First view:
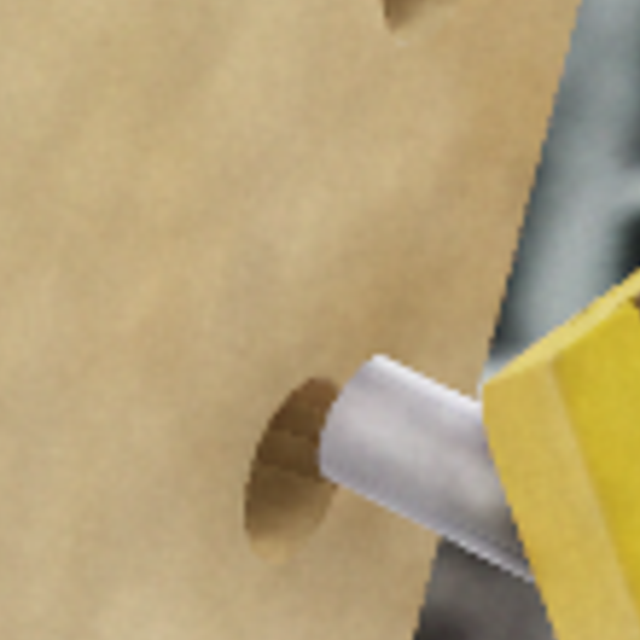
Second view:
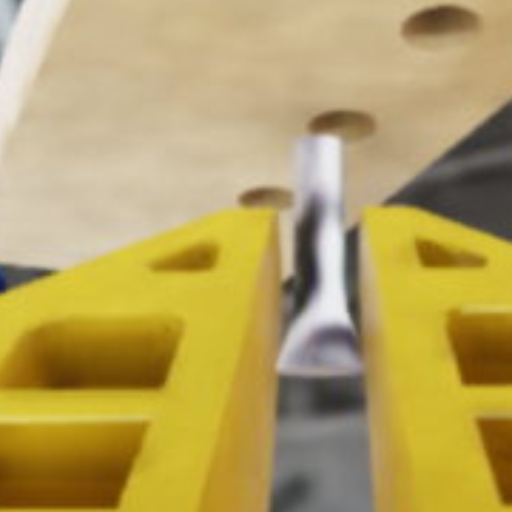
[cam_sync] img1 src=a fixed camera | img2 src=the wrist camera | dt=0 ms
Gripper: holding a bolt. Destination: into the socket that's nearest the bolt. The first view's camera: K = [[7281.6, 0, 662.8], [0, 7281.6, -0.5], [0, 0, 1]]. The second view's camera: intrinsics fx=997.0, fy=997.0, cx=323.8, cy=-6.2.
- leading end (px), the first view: (355, 417)
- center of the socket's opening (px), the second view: (342, 127)
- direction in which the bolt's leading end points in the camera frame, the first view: [-0.84, -0.39, 0.38]
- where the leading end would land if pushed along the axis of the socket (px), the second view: (316, 105)
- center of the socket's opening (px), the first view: (297, 470)
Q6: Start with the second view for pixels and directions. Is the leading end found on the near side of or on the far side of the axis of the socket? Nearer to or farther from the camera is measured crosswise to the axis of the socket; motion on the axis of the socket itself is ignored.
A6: near side
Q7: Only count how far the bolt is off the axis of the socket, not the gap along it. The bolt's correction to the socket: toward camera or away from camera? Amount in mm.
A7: Away from camera, 5.2 mm.
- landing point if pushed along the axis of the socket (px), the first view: (262, 385)
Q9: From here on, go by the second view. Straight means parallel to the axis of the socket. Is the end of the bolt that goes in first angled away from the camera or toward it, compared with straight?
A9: toward
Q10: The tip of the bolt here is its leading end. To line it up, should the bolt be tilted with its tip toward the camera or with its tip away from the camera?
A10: Tilt it 8° with its tip away from the camera.
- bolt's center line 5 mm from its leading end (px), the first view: (462, 470)
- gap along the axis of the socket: 4.4 mm
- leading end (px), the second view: (317, 143)
